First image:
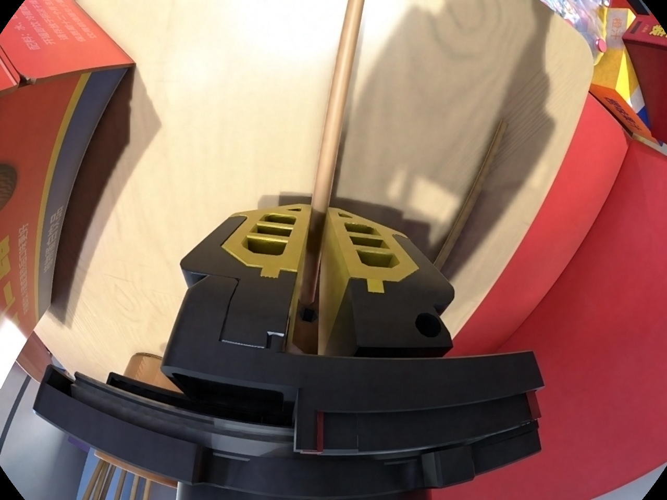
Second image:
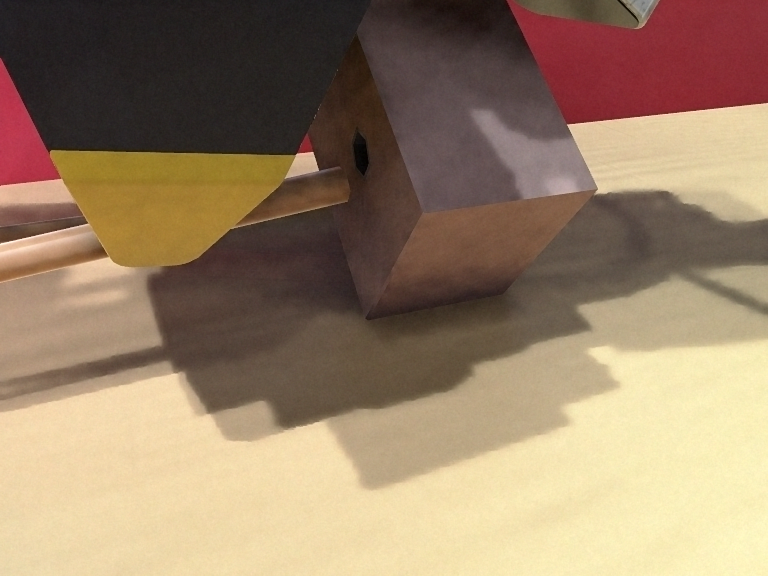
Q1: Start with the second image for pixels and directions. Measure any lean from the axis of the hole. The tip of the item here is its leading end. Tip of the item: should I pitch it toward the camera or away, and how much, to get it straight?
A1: Toward, 2°
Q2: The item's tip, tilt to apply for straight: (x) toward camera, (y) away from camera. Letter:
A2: x
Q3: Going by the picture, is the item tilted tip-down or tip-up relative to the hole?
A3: tip-up
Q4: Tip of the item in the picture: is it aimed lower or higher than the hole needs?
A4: higher
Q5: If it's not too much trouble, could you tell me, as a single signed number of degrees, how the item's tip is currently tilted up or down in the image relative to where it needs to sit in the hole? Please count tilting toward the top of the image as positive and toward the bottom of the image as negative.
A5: +6°
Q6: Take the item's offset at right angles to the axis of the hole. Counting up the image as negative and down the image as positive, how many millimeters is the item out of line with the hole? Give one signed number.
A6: +6.0 mm
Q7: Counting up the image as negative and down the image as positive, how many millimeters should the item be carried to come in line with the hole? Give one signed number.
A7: -6.0 mm
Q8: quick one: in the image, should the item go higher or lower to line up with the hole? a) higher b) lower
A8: a
